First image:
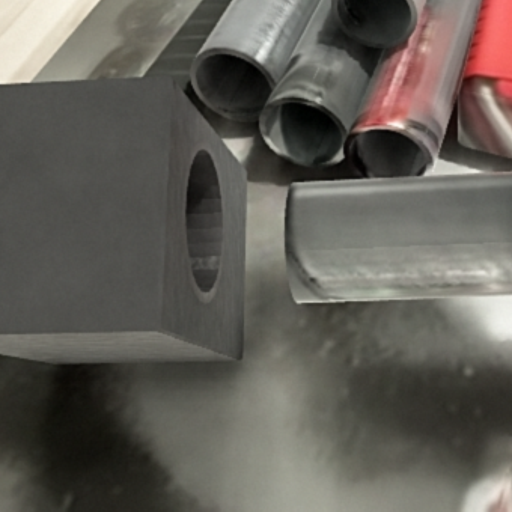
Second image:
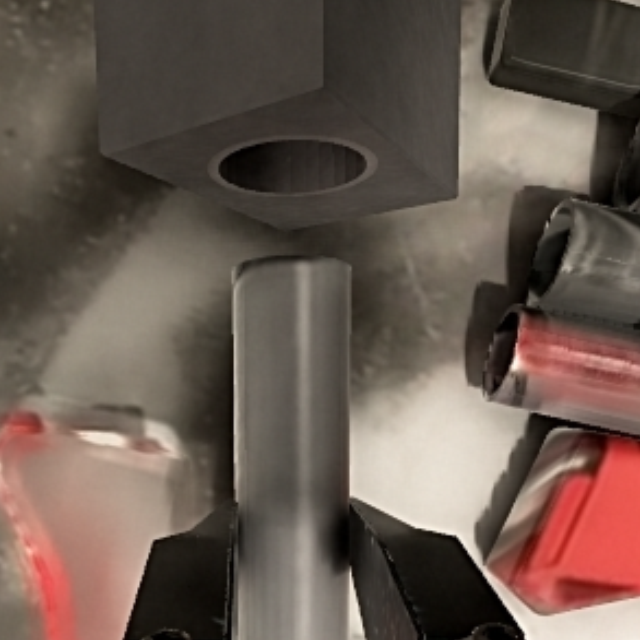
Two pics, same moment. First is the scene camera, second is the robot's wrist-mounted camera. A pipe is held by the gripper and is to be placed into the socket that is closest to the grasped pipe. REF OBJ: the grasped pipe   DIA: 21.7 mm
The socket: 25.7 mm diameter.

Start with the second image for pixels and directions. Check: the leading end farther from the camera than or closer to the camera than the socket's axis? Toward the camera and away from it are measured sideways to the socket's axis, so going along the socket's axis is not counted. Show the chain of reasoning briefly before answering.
The second image: leading end at [291, 270], socket at [292, 169]
The first image: leading end at [296, 242], socket at [205, 220]
Let g be the gap along the axis, d the offset away from the second image's camera, and s the offset to the right in the second image
s ≈ -0.3 mm
In the second image it looks 16.9 mm out along the axis: 0.95 g + 0.32 d = 16.9
In the first image it looks 4.5 mm across the axis (down is positive): 0.69 d - 0.73 s = 4.5
Solving: g = 15.7 mm, d = 6.2 mm
Answer: farther
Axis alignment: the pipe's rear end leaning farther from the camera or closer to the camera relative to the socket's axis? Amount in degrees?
1° closer
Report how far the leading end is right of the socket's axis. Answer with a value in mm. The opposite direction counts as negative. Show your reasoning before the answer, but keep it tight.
Leading end at [291, 270], socket at [292, 169]
Gap along the axis ≈ 15.7 mm
Pushed straight in, it lands at [290, 181]
Its miss has a component of 1.6 px left
Scale that way ≈ 5.61 px/mm
Offset = 1.6 / 5.61 = 0.3 mm
Answer: -0.3
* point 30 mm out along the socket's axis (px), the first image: [371, 215]
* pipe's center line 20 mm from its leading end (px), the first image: [405, 237]
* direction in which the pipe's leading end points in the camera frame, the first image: [-0.99, 0.05, 0.13]
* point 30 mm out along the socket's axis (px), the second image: [293, 345]
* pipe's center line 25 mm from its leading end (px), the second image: [292, 405]
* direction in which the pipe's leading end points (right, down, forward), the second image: [-0.01, -1.00, -0.09]
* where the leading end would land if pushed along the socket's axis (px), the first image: [212, 244]
